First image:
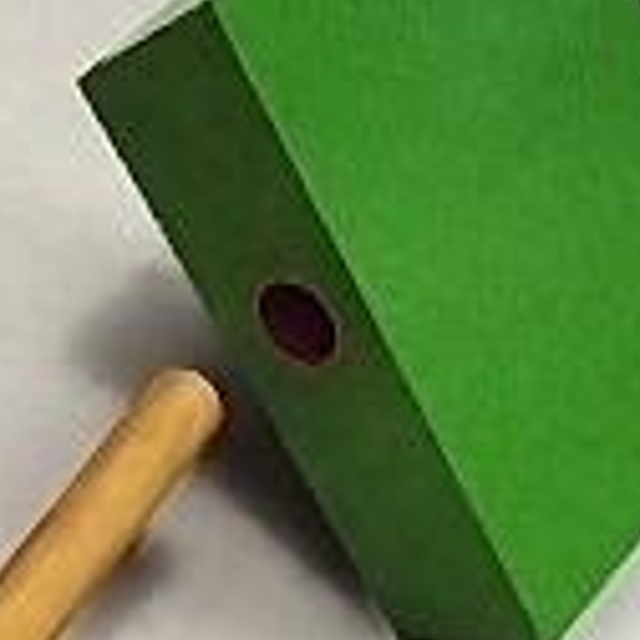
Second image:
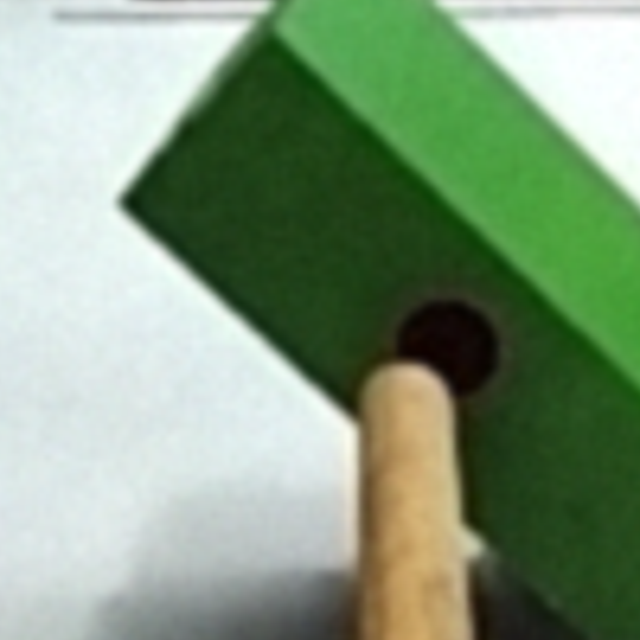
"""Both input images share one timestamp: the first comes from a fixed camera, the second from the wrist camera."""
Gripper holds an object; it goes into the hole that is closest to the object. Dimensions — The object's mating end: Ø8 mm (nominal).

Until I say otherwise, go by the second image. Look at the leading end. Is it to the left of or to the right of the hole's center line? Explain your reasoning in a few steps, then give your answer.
Leading end at (404, 402), hole at (447, 349)
Gap along the axis ≈ 13.9 mm
Pushed straight in, it lands at (421, 348)
Its miss has a component of 25.8 px to the left
Scale that way ≈ 10.96 px/mm
Offset = 25.8 / 10.96 = 2.4 mm
Answer: left

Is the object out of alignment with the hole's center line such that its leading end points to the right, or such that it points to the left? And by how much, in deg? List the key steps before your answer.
Leading end at (404, 402)
30 mm back along its center line: (410, 543)
If it were straight, that would be at (361, 542)
The difference has a component of 47.2 px to the right
At about 13.15 px/mm, that's 47.2 / 13.15 = 3.6 mm
Its rear end leans asin(3.6 / 30) = 7° that way, so its leading end points to the left
Answer: left, 7°
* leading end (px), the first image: (193, 393)
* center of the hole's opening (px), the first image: (297, 323)
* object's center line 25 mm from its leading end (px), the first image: (54, 571)
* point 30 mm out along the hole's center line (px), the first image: (108, 509)
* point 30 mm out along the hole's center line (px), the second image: (412, 474)
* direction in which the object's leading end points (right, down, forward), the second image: [-0.03, -0.51, 0.86]
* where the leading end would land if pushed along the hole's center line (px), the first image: (277, 311)

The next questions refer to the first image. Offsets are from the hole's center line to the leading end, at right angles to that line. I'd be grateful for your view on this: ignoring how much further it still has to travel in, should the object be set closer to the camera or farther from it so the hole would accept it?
closer

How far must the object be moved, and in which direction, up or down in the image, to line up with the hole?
2.2 mm down
